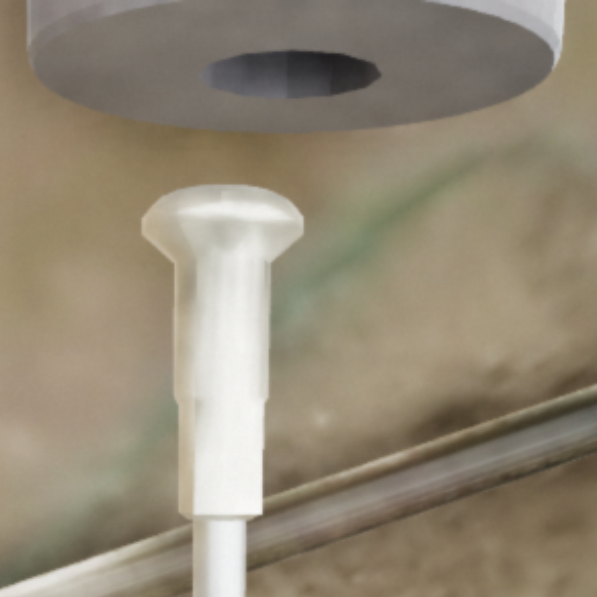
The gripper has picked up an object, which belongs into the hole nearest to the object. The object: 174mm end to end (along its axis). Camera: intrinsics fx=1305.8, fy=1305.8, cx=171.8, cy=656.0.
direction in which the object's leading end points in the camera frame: [0.00, -0.99, -0.16]
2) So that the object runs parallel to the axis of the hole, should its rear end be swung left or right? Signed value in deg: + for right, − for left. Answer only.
-0.5
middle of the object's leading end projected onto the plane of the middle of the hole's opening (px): (225, 60)
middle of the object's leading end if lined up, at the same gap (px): (286, 200)
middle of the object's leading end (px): (222, 190)
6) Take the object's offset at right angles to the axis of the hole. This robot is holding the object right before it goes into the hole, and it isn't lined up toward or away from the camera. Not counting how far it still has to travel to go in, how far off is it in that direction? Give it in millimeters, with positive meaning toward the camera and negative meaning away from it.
+3.3 mm
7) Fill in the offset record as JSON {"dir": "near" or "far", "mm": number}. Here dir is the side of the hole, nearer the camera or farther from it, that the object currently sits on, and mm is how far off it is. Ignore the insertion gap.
{"dir": "near", "mm": 3.3}
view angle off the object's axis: 79.6°
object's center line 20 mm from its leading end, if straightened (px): (216, 542)
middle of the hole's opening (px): (289, 76)
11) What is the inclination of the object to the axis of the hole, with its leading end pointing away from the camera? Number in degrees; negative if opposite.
0.8
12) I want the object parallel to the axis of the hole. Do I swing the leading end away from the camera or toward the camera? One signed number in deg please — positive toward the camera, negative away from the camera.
0.8
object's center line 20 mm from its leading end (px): (219, 542)
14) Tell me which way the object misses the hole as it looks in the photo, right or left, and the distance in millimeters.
Left, 3.7 millimeters
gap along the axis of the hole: 0.69 cm
